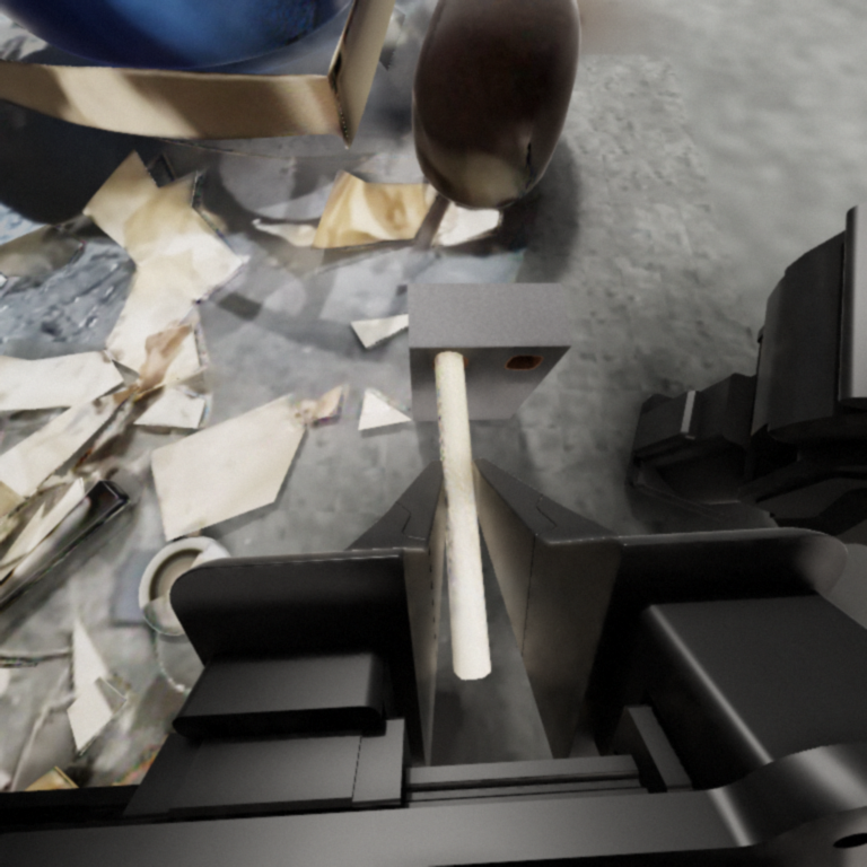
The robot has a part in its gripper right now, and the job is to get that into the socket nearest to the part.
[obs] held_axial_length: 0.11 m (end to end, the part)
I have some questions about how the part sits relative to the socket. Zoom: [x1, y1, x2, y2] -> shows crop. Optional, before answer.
[370, 310, 520, 460]
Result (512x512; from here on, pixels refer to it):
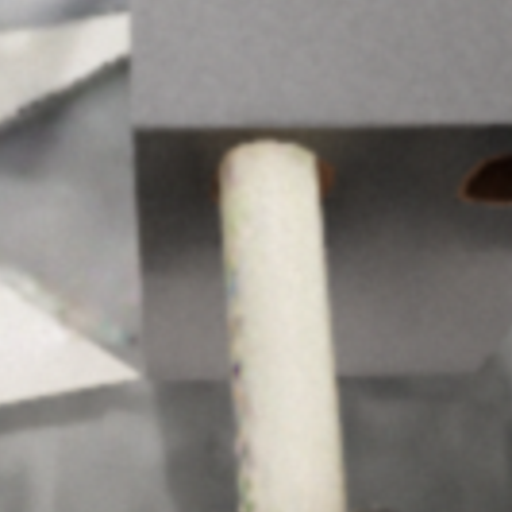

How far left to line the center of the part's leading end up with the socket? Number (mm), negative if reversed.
-1

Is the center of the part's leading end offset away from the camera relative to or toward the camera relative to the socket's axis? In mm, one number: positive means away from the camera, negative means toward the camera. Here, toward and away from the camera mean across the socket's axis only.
-7

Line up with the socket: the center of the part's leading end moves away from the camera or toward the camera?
away

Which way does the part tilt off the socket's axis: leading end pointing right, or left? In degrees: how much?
left, 0.6°
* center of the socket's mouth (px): (272, 184)
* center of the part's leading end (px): (265, 156)
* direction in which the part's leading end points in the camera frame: [-0.05, -0.96, 0.27]
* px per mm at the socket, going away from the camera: 3.9
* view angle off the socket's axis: 61.4°
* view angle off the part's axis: 60.4°

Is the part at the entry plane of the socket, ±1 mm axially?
yes
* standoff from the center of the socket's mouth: 0 mm
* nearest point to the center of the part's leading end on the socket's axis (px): (272, 184)
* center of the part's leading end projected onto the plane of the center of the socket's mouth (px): (265, 156)
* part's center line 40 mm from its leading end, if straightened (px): (286, 486)
